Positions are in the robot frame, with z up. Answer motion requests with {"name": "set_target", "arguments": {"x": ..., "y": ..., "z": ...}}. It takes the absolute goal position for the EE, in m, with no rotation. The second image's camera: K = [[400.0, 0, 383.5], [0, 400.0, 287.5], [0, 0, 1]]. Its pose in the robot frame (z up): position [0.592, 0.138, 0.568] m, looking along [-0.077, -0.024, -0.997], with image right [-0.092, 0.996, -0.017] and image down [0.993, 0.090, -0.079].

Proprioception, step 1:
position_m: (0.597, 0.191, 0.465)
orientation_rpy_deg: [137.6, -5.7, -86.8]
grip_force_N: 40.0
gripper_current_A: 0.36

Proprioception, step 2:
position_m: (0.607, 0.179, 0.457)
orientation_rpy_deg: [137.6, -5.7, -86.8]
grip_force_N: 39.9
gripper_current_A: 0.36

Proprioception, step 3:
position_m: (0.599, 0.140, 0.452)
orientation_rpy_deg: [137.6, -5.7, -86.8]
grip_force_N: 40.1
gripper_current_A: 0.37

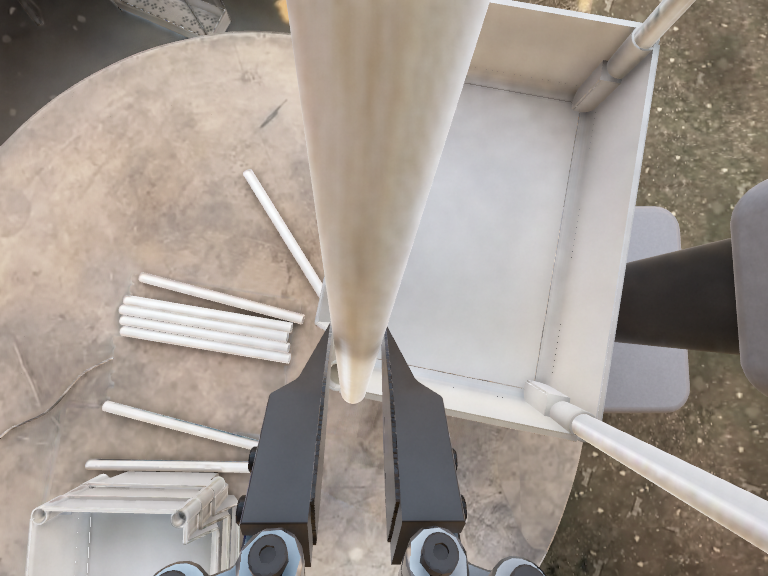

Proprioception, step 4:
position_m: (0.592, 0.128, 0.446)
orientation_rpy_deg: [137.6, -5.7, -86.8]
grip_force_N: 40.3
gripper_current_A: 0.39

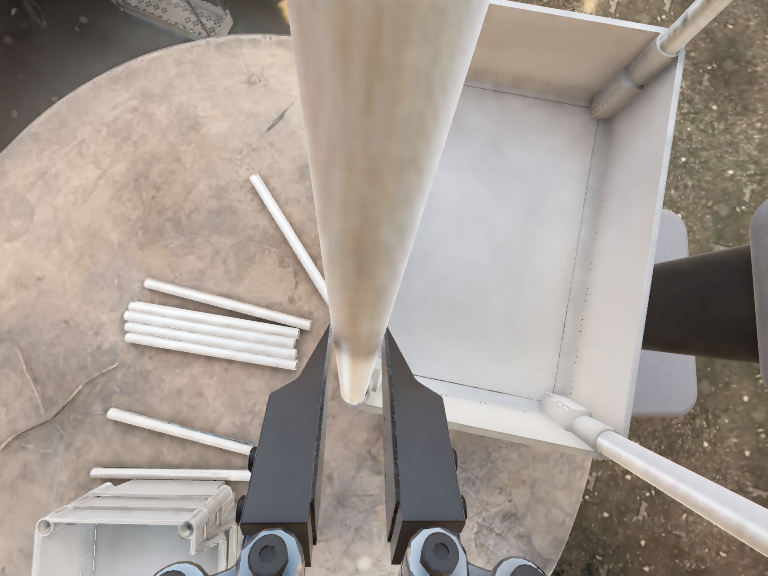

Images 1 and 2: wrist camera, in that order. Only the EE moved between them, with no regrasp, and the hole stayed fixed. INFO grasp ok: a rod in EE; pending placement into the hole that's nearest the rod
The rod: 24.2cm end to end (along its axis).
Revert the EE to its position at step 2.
{"name": "set_target", "arguments": {"x": 0.607, "y": 0.179, "z": 0.457}}
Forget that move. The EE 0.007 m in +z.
{"name": "set_target", "arguments": {"x": 0.592, "y": 0.128, "z": 0.453}}
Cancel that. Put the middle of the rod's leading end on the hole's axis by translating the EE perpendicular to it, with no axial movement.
{"name": "set_target", "arguments": {"x": 0.595, "y": 0.128, "z": 0.446}}
